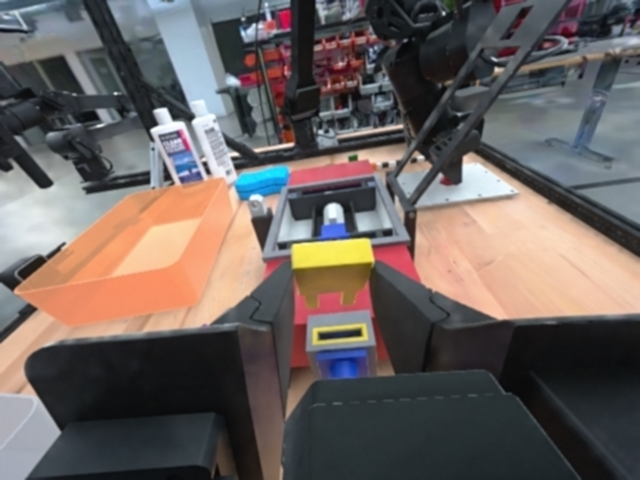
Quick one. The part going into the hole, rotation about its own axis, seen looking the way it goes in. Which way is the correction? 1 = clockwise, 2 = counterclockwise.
1

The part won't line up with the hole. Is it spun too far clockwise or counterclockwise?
It's spun 3° too far counterclockwise.

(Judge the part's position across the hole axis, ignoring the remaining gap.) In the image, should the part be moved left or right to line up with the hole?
Right

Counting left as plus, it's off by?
2.5 mm

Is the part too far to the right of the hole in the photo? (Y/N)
N

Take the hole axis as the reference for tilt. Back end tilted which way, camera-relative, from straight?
Toward the camera.

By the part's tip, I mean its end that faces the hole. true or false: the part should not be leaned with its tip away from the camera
true

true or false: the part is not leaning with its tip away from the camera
false

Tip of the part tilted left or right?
Left

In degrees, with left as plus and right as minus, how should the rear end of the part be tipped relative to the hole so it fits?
+5°

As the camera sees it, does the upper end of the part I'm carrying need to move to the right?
No

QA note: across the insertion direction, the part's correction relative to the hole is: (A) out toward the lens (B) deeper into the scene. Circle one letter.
B

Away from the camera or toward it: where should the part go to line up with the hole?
Away from it
